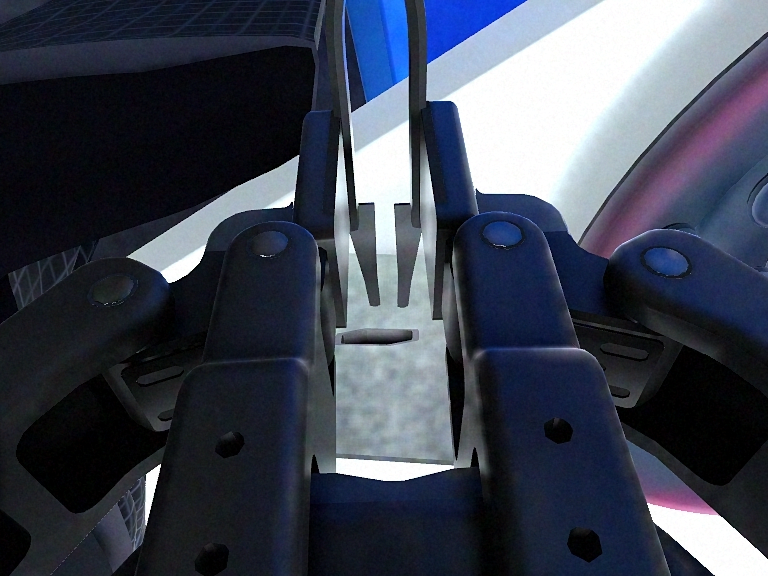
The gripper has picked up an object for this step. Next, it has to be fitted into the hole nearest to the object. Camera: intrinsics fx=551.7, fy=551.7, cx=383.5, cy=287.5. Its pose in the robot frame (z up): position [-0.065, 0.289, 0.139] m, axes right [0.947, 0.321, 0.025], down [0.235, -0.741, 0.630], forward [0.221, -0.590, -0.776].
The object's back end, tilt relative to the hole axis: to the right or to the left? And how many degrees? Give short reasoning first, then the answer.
Leading end at [388, 306]
50 mm back along its center line: [379, 97]
If it were straight, that would be at [381, 98]
The difference has a component of 2.3 px to the left
At about 5.48 px/mm, that's 2.3 / 5.48 = 0.4 mm
Its back end leans asin(0.4 / 50) = 0° that way
Answer: 0 degrees

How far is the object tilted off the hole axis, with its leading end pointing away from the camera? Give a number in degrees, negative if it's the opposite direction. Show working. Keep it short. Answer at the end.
If it were straight, the object would be seen about 49° from end-on
It's seen about 50° from end-on
Its back end leans 50 - 49 = 1° further from the camera, so its leading end points nearer to the camera
Answer: -1

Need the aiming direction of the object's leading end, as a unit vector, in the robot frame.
[0.36, -0.93, 0.01]

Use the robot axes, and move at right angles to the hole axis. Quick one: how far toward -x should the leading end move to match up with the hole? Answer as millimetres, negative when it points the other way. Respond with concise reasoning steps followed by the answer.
Move to the right ≈ -3.2 mm, along [0.94, 0.35, -0.01]
Move further from the camera ≈ -3.8 mm, along [-0.01, 0.00, -1.00]
x: -3.2 × 0.94 + -3.8 × -0.01 = -3.0 mm
Answer: 3.0

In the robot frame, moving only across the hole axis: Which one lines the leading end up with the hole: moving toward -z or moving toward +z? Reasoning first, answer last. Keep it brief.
Move to the right ≈ -3.2 mm, along [0.94, 0.35, -0.01]
Move further from the camera ≈ -3.8 mm, along [-0.01, 0.00, -1.00]
z: -3.2 × -0.01 + -3.8 × -1.0 = 3.8 mm
Answer: +z

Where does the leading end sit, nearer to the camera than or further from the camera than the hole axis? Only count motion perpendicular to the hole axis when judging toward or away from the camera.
Further

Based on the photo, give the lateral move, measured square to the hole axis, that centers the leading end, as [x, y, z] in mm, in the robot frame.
[-3.0, -1.1, 3.8]
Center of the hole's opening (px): [377, 337]
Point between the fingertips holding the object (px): [381, 149]
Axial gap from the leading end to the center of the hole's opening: 6.3 mm
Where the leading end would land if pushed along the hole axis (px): [389, 325]
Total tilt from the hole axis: 1 degree
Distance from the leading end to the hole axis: 5.0 mm
